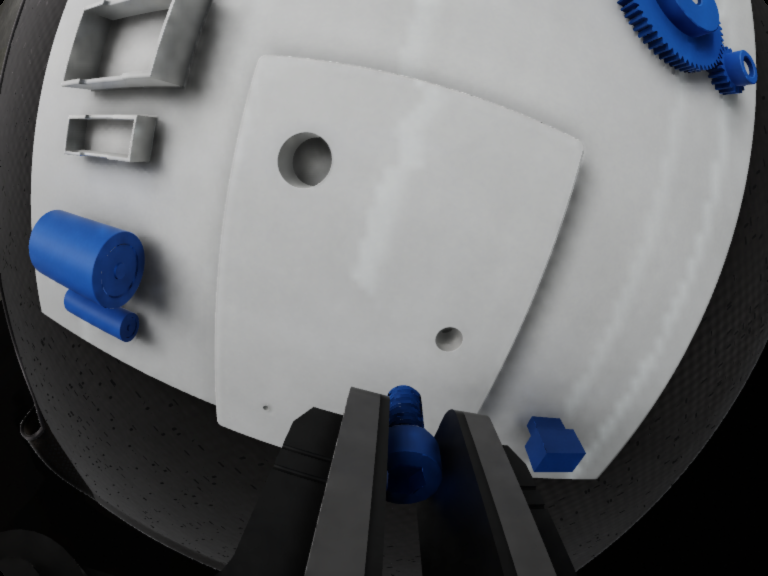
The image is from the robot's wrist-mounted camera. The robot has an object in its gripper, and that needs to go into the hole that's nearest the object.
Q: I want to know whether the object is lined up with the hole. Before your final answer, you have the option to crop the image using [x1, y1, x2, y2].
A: [290, 250, 560, 520]
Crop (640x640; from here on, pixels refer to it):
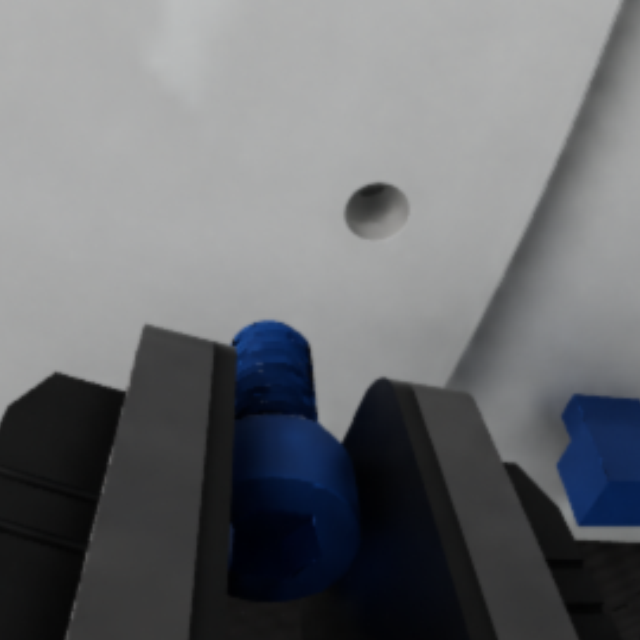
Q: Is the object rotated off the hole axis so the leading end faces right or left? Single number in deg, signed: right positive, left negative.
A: -2
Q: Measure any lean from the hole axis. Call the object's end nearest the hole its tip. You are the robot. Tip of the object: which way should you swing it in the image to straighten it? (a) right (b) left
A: a
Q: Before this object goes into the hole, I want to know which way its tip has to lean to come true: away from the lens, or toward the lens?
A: Toward the lens
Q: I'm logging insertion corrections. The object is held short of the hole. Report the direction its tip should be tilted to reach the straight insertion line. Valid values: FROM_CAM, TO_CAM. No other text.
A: TO_CAM
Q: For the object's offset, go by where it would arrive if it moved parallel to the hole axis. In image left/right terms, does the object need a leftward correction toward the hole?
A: No
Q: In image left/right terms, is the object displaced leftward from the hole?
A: Yes
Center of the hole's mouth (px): (377, 213)
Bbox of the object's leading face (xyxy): [229, 318, 311, 388]
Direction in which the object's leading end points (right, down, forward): [0.05, -0.17, 0.98]
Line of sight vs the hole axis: 30°
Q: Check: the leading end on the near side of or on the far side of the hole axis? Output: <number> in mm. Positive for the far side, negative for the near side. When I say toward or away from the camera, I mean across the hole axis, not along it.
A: -4
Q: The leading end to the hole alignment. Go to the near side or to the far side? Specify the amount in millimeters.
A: Far side, 4 mm
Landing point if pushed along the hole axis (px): (273, 200)
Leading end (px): (270, 354)
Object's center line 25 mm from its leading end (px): (270, 516)
